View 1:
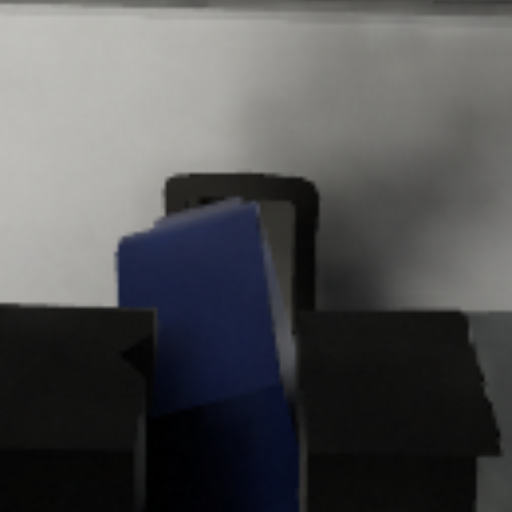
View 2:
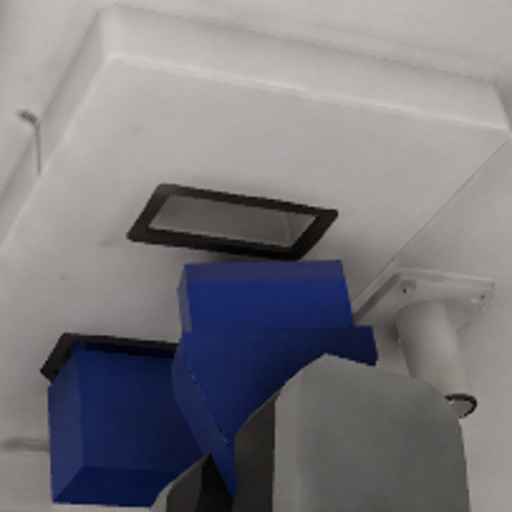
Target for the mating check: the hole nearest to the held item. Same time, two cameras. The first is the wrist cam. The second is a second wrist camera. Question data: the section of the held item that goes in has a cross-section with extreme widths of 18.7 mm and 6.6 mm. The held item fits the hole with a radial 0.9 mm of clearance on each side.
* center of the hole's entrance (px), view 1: [237, 332]
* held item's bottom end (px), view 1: [230, 333]
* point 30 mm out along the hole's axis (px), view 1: [201, 506]
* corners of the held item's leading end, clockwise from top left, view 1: [154, 219], [241, 195], [307, 448], [219, 472]
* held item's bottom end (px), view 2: [258, 275]
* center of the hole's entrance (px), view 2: [234, 225]
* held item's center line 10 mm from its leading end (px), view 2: [271, 356]
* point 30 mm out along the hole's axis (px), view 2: [276, 471]
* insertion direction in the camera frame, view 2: [-0.11, -0.72, 0.69]
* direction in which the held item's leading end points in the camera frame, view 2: [-0.09, -0.76, 0.64]
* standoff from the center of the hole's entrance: 7 mm
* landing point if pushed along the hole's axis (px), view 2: [249, 226]
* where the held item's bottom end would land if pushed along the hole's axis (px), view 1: [236, 304]
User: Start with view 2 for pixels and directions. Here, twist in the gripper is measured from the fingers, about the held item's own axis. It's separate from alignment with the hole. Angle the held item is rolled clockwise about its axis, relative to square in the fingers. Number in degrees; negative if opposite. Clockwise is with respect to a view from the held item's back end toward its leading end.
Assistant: -16
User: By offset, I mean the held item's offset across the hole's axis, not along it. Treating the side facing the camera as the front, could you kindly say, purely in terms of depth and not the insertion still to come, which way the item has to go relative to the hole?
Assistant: Toward the front
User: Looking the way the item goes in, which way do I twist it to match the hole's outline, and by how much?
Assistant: Clockwise, 16°
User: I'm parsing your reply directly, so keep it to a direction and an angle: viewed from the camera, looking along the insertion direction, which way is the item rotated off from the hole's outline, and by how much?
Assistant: counterclockwise 16°
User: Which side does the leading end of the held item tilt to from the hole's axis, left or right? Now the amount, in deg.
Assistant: right, 1°
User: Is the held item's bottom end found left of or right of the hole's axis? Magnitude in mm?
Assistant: right, 2 mm
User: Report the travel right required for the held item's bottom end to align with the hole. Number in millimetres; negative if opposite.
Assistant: -2
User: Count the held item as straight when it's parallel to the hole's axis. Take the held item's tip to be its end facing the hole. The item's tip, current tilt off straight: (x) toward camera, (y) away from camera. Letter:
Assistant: x
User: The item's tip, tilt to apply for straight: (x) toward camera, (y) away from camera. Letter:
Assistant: y
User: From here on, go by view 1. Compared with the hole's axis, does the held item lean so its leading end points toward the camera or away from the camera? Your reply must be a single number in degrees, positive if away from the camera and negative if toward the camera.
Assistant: +1
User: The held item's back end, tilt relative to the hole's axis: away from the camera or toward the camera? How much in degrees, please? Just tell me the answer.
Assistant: toward, 1°
